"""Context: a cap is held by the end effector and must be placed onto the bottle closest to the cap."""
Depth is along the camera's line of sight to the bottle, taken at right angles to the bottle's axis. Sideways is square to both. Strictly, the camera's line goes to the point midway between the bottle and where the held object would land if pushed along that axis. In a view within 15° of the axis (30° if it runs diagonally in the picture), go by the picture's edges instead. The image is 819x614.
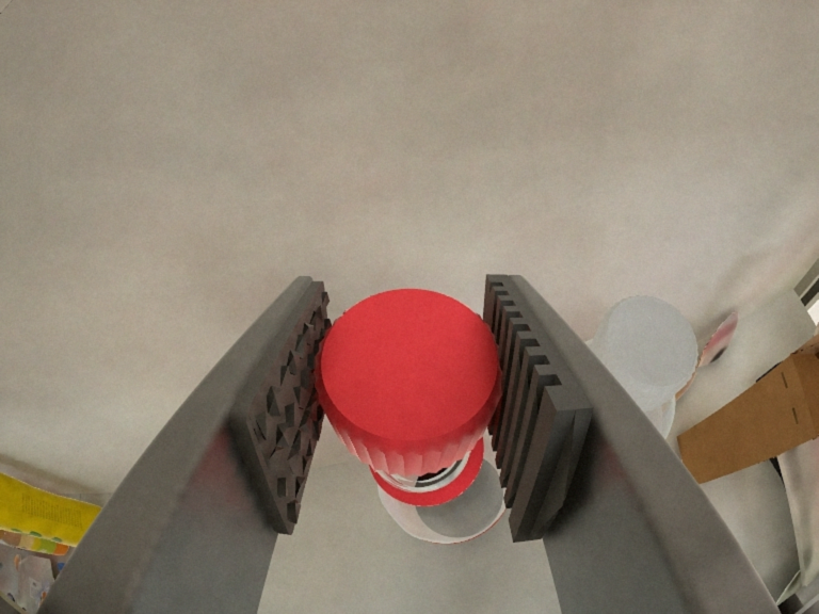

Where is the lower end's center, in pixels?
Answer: (409, 400)
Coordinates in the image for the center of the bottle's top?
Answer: (415, 435)
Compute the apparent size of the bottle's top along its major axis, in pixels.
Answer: 107
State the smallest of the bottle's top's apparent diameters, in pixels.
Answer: 100
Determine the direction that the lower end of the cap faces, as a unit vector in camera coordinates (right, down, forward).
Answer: [0.01, 0.63, 0.78]
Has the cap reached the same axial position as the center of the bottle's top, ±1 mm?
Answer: no
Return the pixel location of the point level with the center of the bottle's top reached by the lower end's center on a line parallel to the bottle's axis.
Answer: (424, 427)
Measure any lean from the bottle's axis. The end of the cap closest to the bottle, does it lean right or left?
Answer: It leans left.
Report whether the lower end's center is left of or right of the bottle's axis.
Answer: right
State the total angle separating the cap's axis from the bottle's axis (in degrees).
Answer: 11
